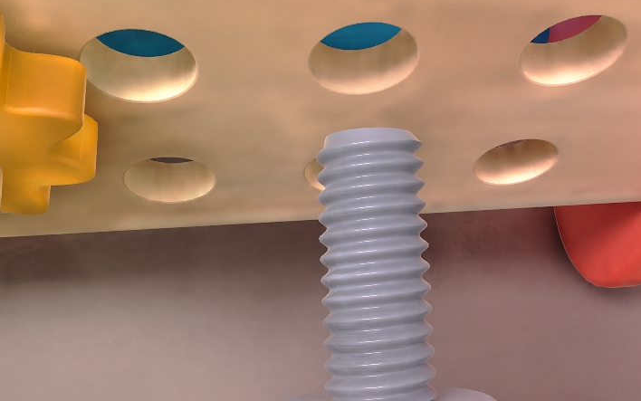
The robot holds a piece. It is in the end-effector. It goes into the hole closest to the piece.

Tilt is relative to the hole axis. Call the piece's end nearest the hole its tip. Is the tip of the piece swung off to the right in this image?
Yes.
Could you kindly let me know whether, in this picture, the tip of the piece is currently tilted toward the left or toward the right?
The tip is tilted toward the right.
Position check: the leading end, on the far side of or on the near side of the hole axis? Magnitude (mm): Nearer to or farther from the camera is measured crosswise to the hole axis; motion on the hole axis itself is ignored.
Near side, 0.3 mm
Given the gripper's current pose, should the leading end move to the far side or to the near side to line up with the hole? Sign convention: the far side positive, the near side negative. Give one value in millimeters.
+0.3
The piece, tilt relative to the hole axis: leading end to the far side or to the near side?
Near side
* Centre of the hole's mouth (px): (363, 59)
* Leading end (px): (371, 135)
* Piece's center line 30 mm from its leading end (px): (381, 341)
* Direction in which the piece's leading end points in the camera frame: [-0.04, -0.99, 0.13]
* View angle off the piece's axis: 79°
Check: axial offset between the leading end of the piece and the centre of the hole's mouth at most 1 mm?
No
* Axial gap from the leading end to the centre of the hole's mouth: 14.7 mm
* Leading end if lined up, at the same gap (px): (375, 136)
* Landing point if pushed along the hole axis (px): (360, 59)
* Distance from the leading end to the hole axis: 0.6 mm
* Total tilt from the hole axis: 23°
